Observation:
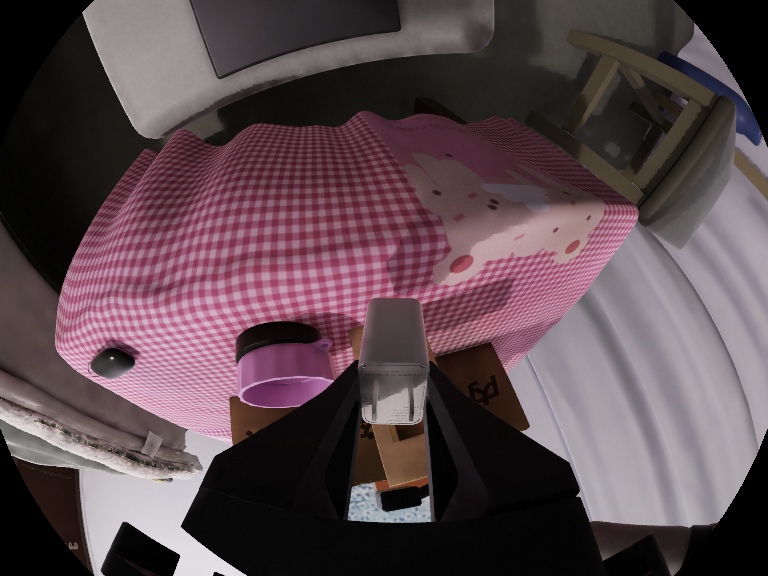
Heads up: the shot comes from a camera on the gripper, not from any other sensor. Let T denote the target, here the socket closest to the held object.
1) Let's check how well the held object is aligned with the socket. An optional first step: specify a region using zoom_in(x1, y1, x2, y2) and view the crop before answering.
zoom_in(330, 300, 530, 500)
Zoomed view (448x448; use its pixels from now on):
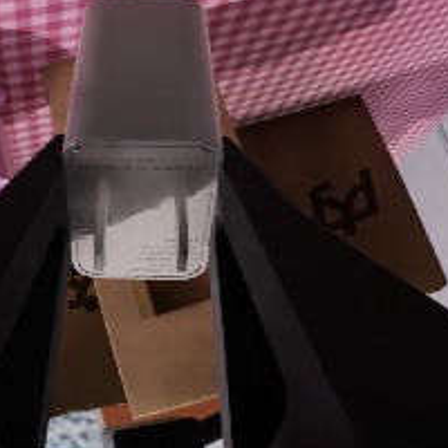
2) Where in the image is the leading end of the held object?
(140, 197)
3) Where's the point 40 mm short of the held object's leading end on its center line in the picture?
(144, 56)
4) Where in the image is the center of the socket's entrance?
(169, 221)
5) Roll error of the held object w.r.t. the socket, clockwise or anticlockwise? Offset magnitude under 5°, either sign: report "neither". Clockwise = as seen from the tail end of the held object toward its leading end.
Clockwise
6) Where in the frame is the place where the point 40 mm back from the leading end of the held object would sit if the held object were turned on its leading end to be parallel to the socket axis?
(93, 147)
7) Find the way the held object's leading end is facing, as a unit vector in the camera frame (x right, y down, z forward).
[0.00, 0.87, 0.50]
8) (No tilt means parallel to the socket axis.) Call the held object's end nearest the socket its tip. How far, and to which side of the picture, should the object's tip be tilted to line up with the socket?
11° to the right
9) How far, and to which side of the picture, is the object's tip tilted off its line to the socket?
11° to the left
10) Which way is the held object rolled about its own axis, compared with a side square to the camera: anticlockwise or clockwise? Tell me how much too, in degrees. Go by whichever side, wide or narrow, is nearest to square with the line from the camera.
0°
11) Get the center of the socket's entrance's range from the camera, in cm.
17.2 cm
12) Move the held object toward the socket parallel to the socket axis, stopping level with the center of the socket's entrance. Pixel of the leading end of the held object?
(163, 220)
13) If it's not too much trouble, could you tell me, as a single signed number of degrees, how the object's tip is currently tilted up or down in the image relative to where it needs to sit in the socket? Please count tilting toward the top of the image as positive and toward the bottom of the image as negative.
-27°
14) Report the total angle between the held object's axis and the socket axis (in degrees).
30°
